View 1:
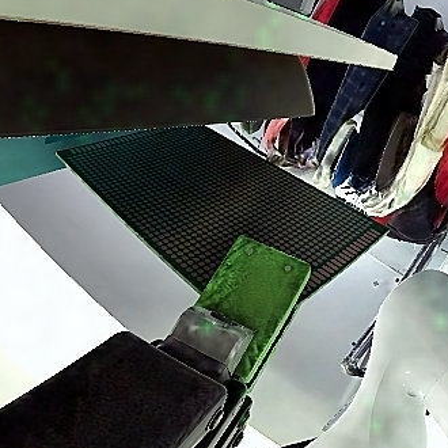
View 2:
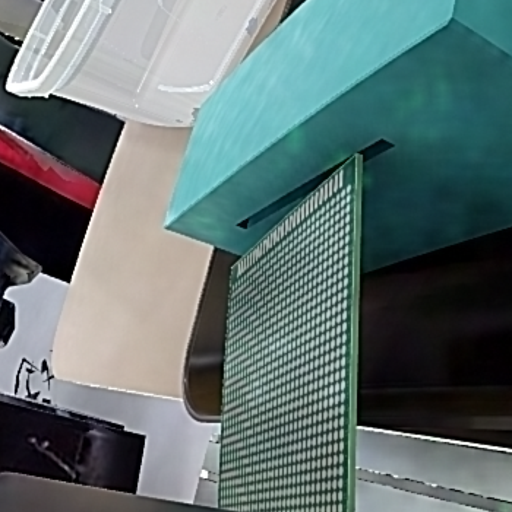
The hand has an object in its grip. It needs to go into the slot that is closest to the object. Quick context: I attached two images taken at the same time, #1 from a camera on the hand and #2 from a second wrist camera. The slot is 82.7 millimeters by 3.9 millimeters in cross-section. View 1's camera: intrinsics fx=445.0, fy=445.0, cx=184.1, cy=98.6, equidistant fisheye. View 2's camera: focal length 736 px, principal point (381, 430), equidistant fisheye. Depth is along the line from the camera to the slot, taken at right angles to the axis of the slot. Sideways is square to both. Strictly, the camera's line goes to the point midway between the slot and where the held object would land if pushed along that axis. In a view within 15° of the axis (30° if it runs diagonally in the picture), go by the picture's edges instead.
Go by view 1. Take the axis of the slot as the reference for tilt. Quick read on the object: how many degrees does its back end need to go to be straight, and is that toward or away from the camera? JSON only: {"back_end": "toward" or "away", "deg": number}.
{"back_end": "away", "deg": 10}
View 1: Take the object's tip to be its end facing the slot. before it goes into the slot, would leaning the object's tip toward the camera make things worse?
no
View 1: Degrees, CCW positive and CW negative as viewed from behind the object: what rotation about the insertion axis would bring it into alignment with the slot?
-4°
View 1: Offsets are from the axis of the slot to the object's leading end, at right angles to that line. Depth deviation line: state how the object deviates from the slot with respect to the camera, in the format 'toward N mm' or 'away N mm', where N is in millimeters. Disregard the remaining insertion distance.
away 2.5 mm
